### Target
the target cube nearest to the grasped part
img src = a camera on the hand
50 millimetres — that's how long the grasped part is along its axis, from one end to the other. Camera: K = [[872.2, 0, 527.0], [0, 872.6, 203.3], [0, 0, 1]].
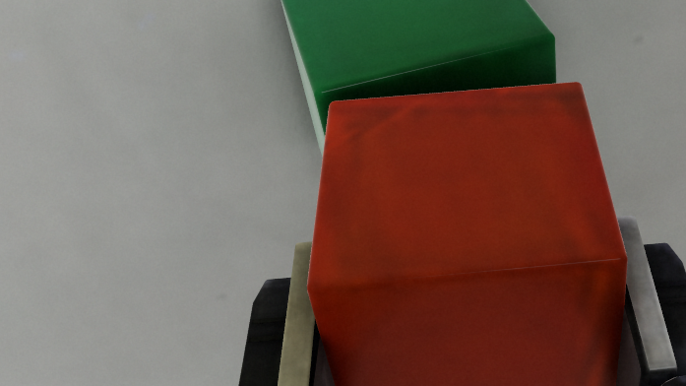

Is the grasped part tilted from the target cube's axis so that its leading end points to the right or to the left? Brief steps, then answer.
Leading end at [465, 184]
50 mm back along its center line: [479, 374]
If it were straight, that would be at [552, 357]
The difference has a component of 72.8 px to the left
At about 5.87 px/mm, that's 72.8 / 5.87 = 12.4 mm
Its rear end leans asin(12.4 / 50) = 14° that way, so its leading end points to the right
Final answer: right
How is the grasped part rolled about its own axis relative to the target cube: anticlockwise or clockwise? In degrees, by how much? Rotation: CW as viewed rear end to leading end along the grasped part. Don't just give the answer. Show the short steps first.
Across its leading end, its midline runs from [349, 195] to [580, 175]
Matched to the target cube, that would run from [349, 196] to [580, 173]
So it's rolled about 1° clockwise
Final answer: clockwise, 1°
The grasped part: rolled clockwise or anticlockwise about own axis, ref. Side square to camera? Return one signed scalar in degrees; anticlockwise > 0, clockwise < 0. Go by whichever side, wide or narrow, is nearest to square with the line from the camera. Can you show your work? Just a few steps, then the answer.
Across its leading end, its midline runs from [349, 195] to [580, 175]
Square to the camera, that would run from [348, 193] to [580, 176]
So it's rolled about 1° anticlockwise
Final answer: 1
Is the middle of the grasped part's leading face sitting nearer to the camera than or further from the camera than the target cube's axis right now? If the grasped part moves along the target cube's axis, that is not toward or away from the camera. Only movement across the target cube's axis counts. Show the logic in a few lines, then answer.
Leading end at [465, 184], target cube at [452, 159]
Gap along the axis ≈ 7.4 mm
Pushed straight on, it lands at [455, 164]
Its miss has a component of 6.5 px further from the camera
Scale that way ≈ 3.52 px/mm
Offset = 6.5 / 3.52 = 1.8 mm
Final answer: further
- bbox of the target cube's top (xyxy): [312, 34, 563, 271]
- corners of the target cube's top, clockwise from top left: [312, 92], [558, 34], [563, 211], [358, 271]
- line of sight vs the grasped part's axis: 40°
